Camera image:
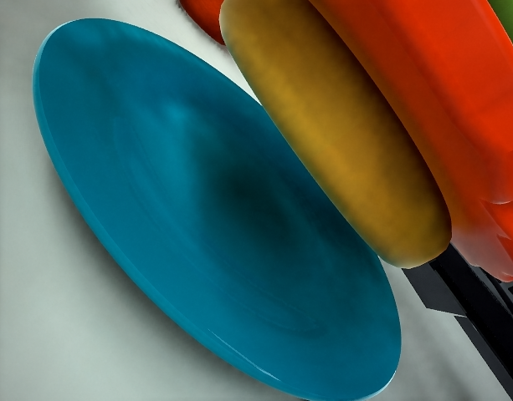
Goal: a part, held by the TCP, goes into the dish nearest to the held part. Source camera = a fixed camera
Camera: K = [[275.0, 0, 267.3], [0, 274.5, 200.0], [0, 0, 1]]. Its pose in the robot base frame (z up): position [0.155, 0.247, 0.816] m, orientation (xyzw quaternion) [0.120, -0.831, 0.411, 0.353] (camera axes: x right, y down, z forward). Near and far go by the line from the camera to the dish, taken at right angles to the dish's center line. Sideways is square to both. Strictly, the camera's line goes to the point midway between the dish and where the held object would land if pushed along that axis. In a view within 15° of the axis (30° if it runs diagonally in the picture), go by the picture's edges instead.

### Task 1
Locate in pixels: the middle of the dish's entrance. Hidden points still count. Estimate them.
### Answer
(274, 174)
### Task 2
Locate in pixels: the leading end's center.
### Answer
(309, 148)
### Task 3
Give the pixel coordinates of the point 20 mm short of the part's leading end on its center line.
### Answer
(392, 88)
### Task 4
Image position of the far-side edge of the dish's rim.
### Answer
(302, 149)
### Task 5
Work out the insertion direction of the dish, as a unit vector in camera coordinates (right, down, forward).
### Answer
[-0.69, 0.60, 0.41]
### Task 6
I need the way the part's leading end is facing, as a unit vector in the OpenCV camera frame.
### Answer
[-0.78, 0.54, 0.30]
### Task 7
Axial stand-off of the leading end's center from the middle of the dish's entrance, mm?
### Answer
12.4 mm
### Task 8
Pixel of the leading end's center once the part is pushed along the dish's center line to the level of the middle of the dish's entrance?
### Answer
(270, 183)
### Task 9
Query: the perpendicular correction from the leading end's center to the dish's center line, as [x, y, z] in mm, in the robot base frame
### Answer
[-2.1, -6.1, 0.0]
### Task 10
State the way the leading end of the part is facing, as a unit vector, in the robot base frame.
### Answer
[0.15, 0.04, -0.99]
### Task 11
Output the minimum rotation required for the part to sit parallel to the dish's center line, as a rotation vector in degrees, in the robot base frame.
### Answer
[-2, 9, 0]
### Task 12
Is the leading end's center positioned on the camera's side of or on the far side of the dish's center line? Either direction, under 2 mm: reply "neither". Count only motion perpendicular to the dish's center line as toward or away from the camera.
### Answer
Camera's side
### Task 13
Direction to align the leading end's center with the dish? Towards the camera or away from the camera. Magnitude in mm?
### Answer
6.3 mm away
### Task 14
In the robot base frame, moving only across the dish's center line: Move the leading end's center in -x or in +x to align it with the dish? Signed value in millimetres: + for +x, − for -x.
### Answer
-2.1
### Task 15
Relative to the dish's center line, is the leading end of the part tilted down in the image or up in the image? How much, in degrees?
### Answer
6 deg up
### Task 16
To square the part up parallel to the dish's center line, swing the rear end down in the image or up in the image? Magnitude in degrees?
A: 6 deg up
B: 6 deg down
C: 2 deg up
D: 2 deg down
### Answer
A
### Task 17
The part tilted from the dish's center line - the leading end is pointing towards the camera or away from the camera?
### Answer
Towards
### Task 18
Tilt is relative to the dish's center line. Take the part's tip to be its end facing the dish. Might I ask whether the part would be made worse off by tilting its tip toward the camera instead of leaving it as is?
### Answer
Yes
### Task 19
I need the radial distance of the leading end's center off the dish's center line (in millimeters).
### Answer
6.5
